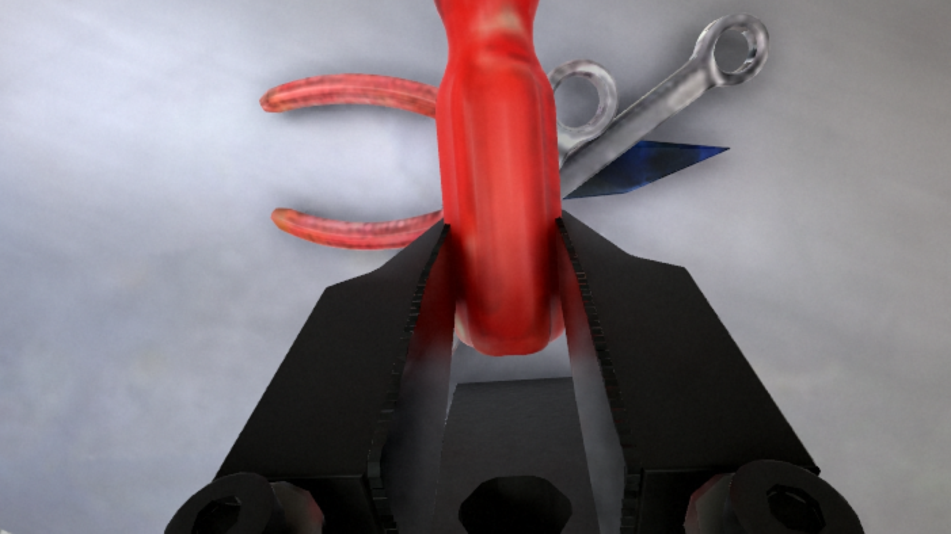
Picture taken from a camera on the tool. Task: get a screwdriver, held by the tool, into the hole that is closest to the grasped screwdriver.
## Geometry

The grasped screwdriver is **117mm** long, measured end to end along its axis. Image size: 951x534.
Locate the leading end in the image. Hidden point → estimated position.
(511, 346)
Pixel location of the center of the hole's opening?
(514, 509)
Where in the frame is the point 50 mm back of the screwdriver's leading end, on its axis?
(492, 68)
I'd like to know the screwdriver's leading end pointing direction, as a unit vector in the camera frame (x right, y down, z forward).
[0.07, 0.99, 0.10]
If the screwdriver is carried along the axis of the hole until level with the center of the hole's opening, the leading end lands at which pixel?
(524, 515)
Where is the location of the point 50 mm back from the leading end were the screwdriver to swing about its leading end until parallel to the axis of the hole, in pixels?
(490, 69)
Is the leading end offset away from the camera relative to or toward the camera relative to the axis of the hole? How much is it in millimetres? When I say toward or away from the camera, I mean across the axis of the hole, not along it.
toward, 2.0 mm
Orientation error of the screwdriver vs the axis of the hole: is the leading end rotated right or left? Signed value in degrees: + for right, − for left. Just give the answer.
-1
